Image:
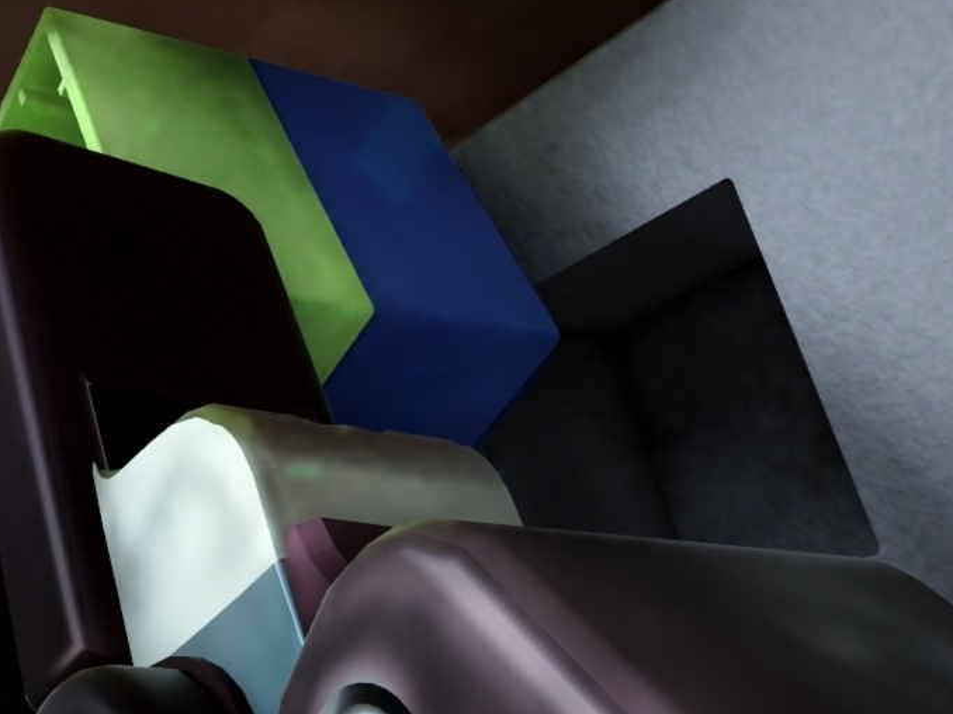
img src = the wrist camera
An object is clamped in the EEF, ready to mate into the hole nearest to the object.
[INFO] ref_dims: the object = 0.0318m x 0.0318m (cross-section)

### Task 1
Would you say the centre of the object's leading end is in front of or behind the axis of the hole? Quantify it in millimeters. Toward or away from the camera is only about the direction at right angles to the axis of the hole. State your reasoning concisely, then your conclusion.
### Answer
Leading end at (431,336), hole at (642,426)
Gap along the axis ≈ 5.7 mm
Pushed straight in, it lands at (469,337)
Its miss has a component of 170.2 px away from the viewer
Scale that way ≈ 8.6 px/mm
Offset = 170.2 / 8.6 = 19.8 mm
Answer: behind, 19.8 mm
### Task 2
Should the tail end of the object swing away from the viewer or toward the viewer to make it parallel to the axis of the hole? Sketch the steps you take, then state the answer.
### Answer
If it were straight, the object would be seen about 42° from end-on
It's seen about 51° from end-on
Its tail end leans 51 - 42 = 9° away from the viewer, so its leading end points toward the viewer
Answer: toward
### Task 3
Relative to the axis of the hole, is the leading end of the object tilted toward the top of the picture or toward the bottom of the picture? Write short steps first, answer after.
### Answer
Leading end at (431,336)
10 mm back along its center line: (347,325)
If it were straight, that would be at (357,334)
The difference has a component of 10.0 px toward the top of the picture
At about 10.84 px/mm, that's 10.0 / 10.84 = 0.9 mm
Its tail end leans asin(0.9 / 10) = 5° that way, so its leading end points toward the bottom of the picture
Answer: down
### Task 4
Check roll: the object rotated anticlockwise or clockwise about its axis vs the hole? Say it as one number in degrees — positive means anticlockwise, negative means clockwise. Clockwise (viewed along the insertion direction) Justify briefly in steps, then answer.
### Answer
Across its leading end, its midline runs from (363,425) to (506,236)
Matched to the hole, that would run from (351,387) to (522,277)
So it's rolled about 20° anticlockwise
Answer: +20
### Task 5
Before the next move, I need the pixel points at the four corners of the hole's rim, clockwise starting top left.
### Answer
(457,329), (730,175), (882,552), (561,655)
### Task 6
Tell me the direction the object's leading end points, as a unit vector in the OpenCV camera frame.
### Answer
[0.82, 0.12, 0.56]
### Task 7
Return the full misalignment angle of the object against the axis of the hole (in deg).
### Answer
10 degrees
